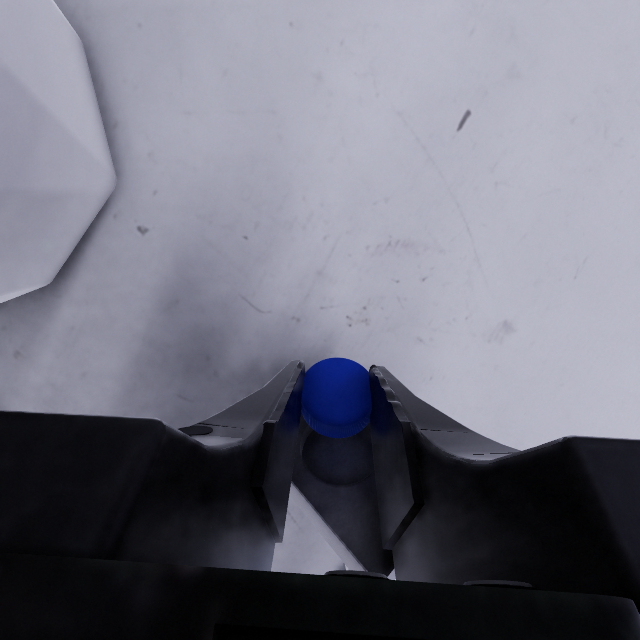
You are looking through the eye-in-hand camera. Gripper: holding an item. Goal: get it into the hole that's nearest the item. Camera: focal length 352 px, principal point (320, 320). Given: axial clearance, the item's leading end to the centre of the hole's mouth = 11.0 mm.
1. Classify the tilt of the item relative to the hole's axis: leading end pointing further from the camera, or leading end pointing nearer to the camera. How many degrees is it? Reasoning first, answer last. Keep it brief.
If it were straight, the item would be seen about 35° from end-on
It's seen about 27° from end-on
Its tail end leans 35 - 27 = 8° nearer to the camera, so its leading end points further from the camera
So: Further, 8 deg
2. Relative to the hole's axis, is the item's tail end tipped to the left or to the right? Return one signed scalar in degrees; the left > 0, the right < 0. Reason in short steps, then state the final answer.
Leading end at (337, 402)
10 mm back along its center line: (337, 390)
If it were straight, that would be at (336, 387)
The difference has a component of 1.6 px to the right
At about 2.51 px/mm, that's 1.6 / 2.51 = 0.6 mm
Its tail end leans asin(0.6 / 10) = 3° that way, so its leading end points to the left
So: -3
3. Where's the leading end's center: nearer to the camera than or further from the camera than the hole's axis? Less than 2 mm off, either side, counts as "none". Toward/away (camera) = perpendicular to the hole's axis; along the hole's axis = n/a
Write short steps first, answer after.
Leading end at (337, 402), hole at (340, 444)
Gap along the axis ≈ 11.0 mm
Pushed straight in, it lands at (338, 417)
Its miss has a component of 27.6 px further from the camera
Scale that way ≈ 2.11 px/mm
Offset = 27.6 / 2.11 = 13.1 mm
So: Further
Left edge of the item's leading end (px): (300, 403)
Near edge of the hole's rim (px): (343, 485)
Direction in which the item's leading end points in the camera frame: [0.00, 0.65, 0.76]
